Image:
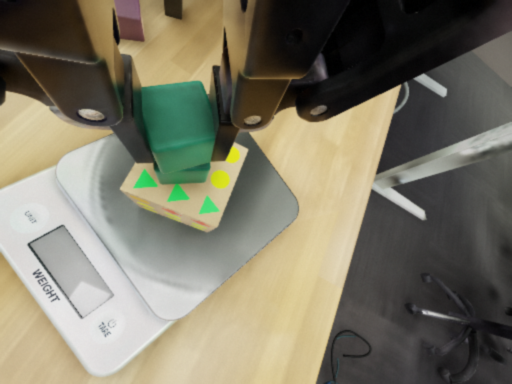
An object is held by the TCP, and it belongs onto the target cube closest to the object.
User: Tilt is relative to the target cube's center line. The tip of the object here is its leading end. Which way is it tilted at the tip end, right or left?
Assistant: right
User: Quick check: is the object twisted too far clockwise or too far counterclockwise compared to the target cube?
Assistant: counterclockwise
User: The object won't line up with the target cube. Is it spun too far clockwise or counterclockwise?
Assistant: It's spun 13.9° too far counterclockwise.
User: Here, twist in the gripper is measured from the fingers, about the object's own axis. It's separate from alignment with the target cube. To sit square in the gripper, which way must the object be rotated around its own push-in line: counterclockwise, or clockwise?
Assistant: It must be rotated clockwise, by 13.7 degrees.
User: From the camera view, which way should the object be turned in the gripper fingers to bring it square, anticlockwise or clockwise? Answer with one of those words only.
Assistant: clockwise
